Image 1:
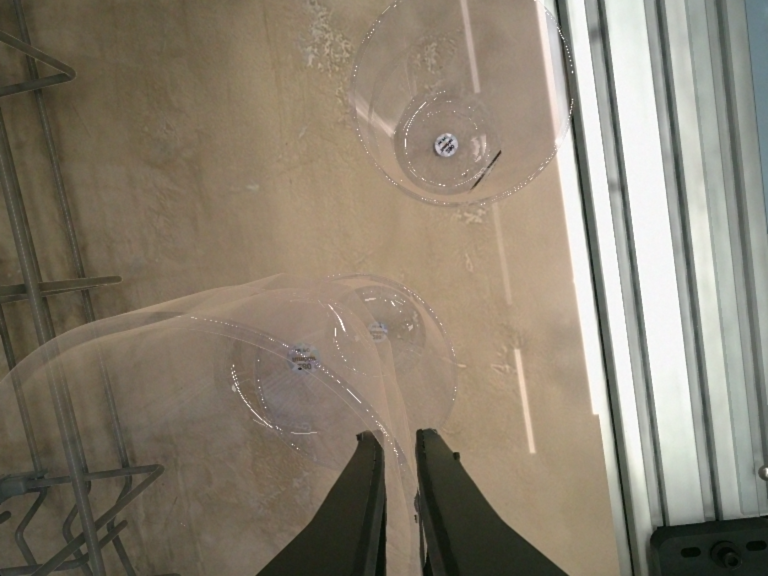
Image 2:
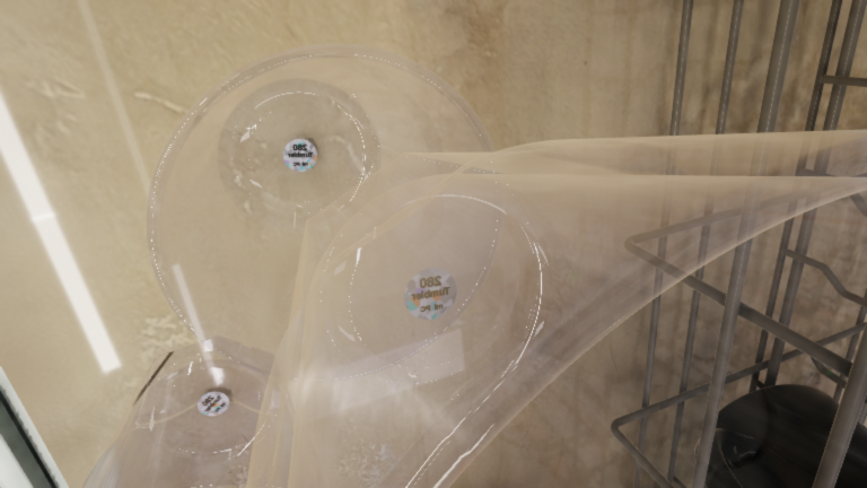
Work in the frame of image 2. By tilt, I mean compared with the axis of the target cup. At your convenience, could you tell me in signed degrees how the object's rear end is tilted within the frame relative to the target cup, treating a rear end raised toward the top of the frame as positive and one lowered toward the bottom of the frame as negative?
+6.6°
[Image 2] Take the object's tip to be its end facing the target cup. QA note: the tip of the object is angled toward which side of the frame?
Right
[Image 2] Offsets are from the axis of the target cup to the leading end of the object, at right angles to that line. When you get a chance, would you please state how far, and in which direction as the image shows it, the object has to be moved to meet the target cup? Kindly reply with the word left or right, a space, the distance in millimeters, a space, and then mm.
left 15.4 mm
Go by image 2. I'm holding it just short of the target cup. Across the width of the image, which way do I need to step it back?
To the left.
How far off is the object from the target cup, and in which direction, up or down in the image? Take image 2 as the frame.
11.9 mm down
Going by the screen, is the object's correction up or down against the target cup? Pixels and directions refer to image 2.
The correction is up on the screen.
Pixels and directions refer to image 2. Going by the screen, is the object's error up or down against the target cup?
The error is down on the screen.
